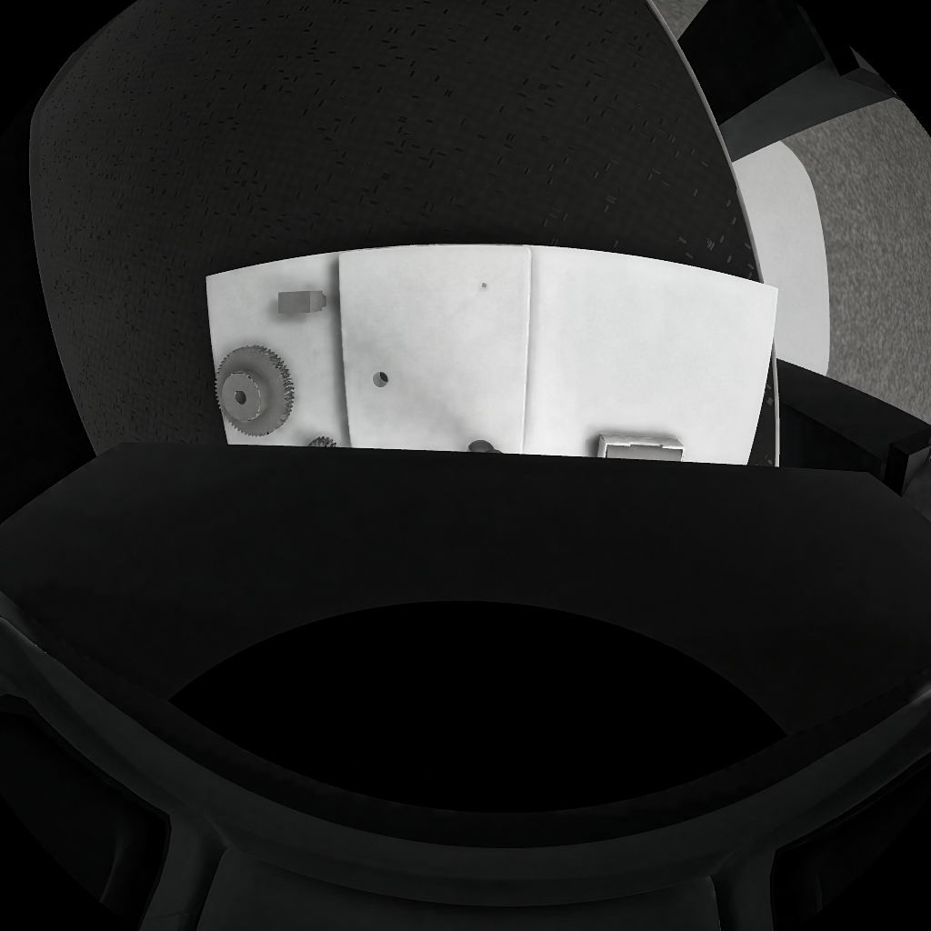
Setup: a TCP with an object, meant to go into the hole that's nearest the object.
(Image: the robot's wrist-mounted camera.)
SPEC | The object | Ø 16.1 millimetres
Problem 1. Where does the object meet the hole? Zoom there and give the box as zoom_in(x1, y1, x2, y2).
zoom_in(460, 410, 570, 520)
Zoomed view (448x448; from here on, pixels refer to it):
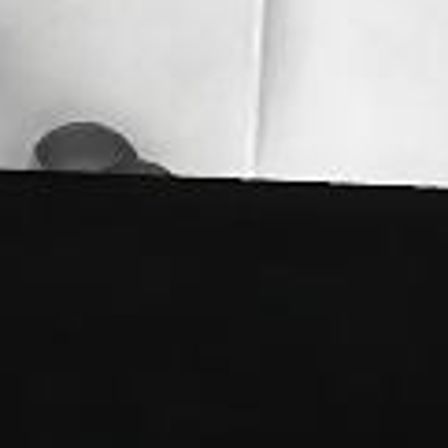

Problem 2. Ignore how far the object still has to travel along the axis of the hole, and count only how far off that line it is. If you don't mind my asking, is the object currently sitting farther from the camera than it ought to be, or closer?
farther

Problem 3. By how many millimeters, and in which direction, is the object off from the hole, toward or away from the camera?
2.3 mm away from the camera

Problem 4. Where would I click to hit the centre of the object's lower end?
[135, 213]

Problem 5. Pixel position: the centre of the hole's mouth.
[83, 176]

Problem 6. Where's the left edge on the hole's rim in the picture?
[25, 170]

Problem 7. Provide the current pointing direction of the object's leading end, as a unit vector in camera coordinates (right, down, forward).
[0.08, -0.28, 0.96]

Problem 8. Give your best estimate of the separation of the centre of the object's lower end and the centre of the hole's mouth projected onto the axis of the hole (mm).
5.7 mm

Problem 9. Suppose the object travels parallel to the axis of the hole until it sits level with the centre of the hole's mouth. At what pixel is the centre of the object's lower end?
[136, 197]
